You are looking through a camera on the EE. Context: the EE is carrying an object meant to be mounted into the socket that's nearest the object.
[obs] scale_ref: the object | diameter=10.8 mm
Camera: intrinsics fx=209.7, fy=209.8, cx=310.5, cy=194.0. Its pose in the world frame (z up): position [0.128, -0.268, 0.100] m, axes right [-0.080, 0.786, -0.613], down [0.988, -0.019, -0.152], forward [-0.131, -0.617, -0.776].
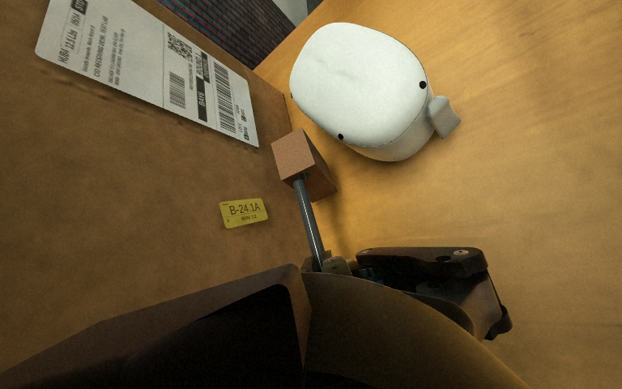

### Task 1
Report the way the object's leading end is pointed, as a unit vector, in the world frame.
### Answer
[-0.88, -0.48, -0.07]

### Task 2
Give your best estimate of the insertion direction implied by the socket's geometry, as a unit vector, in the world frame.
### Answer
[-0.89, -0.46, 0.00]

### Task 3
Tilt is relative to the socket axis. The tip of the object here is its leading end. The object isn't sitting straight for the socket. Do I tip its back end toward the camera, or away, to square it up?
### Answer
Away

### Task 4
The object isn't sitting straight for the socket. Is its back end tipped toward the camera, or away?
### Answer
Toward

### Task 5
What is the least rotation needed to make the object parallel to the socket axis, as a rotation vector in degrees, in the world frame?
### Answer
[-2, 4, -1]

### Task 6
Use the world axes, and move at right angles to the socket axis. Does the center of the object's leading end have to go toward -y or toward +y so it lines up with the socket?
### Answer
+y

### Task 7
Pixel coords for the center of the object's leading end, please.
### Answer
(298, 181)

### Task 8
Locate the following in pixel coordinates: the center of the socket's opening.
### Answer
(303, 176)

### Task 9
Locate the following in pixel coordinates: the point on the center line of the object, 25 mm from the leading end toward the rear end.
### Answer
(304, 204)

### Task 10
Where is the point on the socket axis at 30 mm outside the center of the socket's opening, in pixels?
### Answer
(312, 204)

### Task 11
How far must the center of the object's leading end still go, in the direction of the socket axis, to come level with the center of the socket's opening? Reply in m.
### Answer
0.0027 m

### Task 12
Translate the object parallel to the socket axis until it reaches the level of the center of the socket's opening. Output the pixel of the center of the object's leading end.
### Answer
(297, 179)
